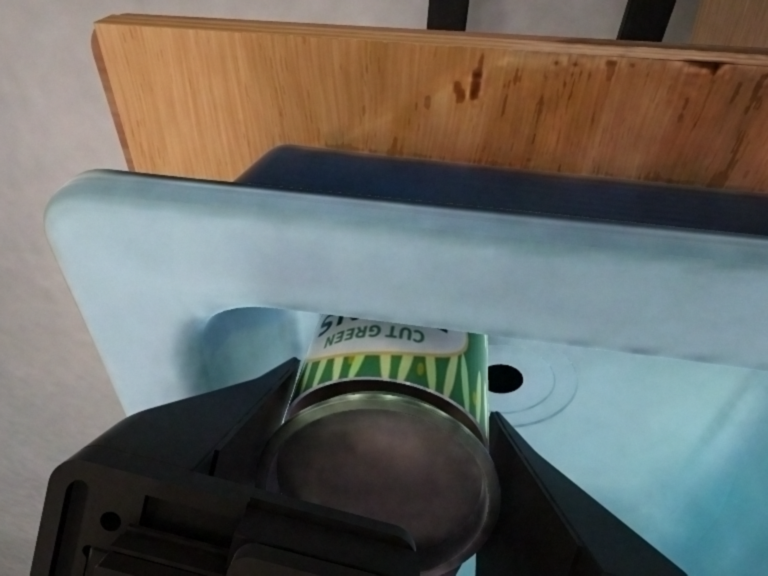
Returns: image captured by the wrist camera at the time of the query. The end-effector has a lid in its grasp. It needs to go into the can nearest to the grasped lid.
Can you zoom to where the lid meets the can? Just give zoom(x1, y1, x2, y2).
zoom(230, 196, 610, 576)
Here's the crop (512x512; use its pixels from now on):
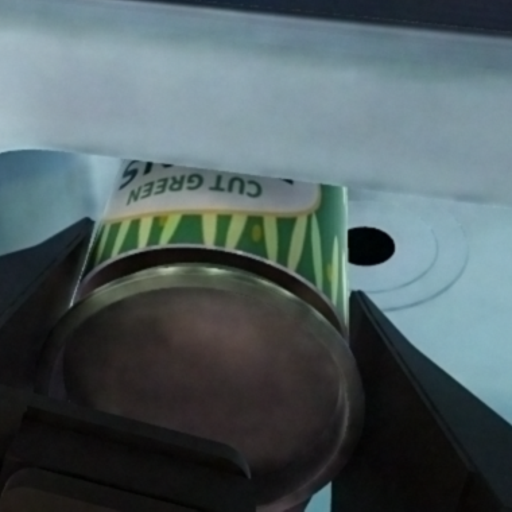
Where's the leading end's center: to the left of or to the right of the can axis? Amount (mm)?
0 mm
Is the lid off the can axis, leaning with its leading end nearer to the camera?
No
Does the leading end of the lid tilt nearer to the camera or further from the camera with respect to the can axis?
Further
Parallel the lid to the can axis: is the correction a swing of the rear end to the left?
Yes
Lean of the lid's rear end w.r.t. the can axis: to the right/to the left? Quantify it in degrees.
Right, 2 degrees
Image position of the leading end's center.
(200, 375)
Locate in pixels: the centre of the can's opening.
(207, 336)
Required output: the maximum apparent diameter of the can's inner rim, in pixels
270 px
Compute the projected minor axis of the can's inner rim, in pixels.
154 px
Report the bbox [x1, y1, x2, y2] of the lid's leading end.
[65, 261, 339, 473]
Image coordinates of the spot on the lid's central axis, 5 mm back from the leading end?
(198, 393)
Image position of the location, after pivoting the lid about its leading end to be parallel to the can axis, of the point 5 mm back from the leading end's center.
(196, 398)
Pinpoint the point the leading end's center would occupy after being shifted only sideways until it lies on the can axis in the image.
(200, 378)
